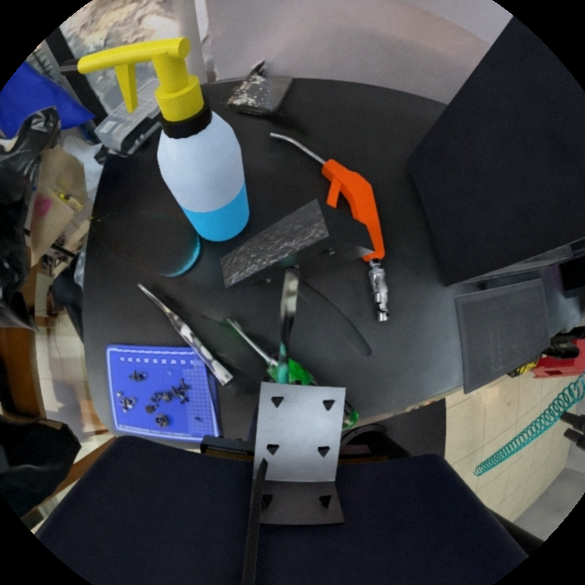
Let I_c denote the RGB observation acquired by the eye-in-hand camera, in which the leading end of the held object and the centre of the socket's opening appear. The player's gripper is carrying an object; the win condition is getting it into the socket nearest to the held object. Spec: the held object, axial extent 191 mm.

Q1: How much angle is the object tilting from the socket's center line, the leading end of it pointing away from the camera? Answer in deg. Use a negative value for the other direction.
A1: 4
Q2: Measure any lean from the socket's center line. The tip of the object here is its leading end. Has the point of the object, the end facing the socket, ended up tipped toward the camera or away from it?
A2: Away from it
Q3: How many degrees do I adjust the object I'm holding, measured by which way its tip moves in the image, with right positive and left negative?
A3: -21°
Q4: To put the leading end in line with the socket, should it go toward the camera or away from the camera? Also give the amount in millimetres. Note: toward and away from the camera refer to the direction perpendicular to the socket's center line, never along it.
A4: Hard to tell from this view: probably between 6.0 mm away and 21.0 mm away. I'd look again from closer, or from another side.
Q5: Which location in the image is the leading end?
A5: (292, 270)
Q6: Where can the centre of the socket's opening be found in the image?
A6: (291, 268)
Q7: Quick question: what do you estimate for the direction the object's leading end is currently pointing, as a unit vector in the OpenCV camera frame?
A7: [0.13, -0.97, 0.19]
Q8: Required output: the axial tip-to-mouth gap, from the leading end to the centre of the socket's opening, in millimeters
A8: 4.2 mm
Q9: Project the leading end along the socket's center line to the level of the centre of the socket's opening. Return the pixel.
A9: (291, 265)
